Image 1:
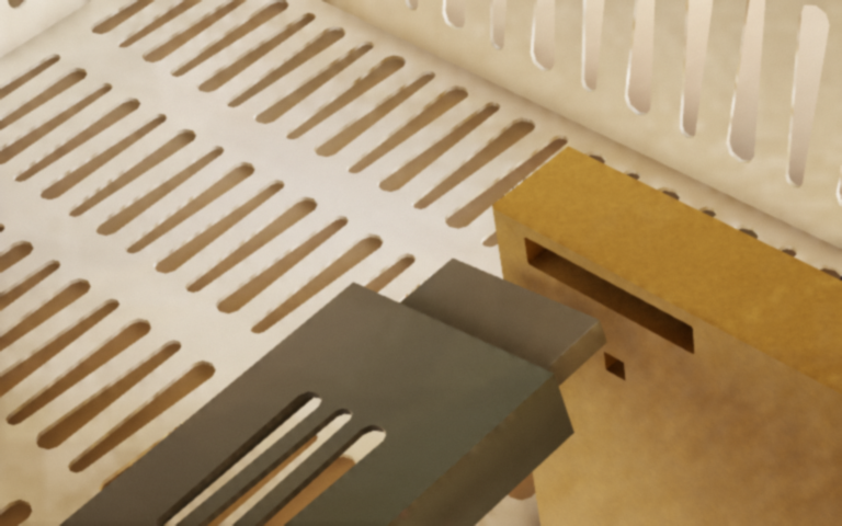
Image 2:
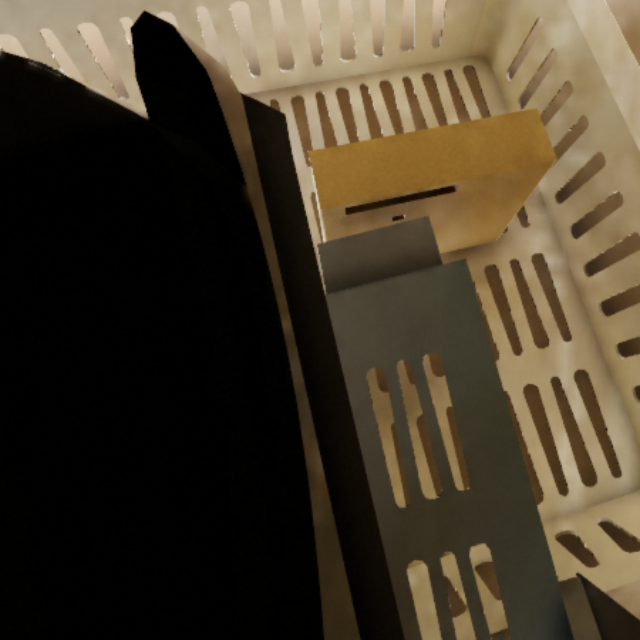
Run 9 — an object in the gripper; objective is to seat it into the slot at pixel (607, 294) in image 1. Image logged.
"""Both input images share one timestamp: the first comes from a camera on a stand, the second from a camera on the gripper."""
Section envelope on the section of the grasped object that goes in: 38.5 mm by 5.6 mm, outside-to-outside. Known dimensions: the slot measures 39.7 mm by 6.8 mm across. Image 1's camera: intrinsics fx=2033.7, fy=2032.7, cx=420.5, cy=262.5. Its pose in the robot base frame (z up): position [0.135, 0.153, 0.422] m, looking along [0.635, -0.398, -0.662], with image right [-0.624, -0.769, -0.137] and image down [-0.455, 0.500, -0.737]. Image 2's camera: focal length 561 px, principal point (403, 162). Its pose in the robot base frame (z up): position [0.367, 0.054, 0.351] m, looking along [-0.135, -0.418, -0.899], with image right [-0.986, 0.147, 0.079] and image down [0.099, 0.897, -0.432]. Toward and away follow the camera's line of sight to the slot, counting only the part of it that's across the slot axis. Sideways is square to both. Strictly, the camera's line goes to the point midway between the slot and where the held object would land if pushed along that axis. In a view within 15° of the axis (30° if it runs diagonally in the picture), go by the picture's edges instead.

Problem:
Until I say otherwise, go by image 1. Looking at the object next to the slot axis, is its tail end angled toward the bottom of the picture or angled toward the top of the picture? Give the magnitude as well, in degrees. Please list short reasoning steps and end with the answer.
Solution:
Leading end at (527, 299)
50 mm back along its center line: (329, 472)
If it were straight, that would be at (327, 462)
The difference has a component of 9.0 px toward the bottom of the picture
At about 5.89 px/mm, that's 9.0 / 5.89 = 1.5 mm
Its tail end leans asin(1.5 / 50) = 2° that way, so its leading end points toward the top of the picture
So: down, 2°
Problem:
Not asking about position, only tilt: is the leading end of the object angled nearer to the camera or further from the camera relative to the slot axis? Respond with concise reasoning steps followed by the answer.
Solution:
If it were straight, the object would be seen about 61° from end-on
It's seen about 64° from end-on
Its tail end leans 64 - 61 = 3° further from the camera, so its leading end points nearer to the camera
So: nearer
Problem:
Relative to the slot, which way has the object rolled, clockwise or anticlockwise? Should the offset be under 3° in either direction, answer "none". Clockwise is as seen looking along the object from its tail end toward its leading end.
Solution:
anticlockwise
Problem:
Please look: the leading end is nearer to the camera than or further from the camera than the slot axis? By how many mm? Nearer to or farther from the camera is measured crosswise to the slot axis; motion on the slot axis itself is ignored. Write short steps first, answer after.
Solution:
Image 1: leading end at (527, 299), slot at (607, 294)
Image 2: leading end at (374, 231), slot at (402, 199)
Let g be the gap along the axis, d the offset away from image 1's camera, and s the offset downward in image 1
s ≈ -8.5 mm
In image 1 it looks 11.6 mm out along the axis: 0.86 g + 0.51 d + 0.01 s = 11.6
In image 2 it looks -12.0 mm across the axis (right is positive): -0.74 d + 0.67 s = -12.0
Solving: g = 8.5 mm, d = 8.5 mm
So: further, 8.5 mm
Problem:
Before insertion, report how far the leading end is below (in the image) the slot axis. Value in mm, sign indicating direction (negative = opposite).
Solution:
-8.5
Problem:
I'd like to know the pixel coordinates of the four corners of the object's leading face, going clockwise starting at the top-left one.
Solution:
(451, 257), (600, 319), (607, 343), (459, 280)
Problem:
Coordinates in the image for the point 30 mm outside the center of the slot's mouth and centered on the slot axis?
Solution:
(492, 390)
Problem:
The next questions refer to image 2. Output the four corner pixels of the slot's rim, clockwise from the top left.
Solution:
(345, 208), (459, 184), (456, 191), (345, 215)
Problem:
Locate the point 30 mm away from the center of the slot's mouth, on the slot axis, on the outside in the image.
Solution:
(425, 284)
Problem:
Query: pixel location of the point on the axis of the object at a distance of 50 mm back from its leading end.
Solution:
(410, 388)
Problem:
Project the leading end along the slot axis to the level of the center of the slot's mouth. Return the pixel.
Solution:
(368, 208)
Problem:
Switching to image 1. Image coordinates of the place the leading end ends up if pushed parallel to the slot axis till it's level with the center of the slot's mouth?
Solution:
(558, 273)
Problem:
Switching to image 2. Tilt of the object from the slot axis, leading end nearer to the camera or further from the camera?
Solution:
nearer
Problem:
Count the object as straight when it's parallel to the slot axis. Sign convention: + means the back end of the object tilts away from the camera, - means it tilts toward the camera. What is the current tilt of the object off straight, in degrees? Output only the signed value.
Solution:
+3
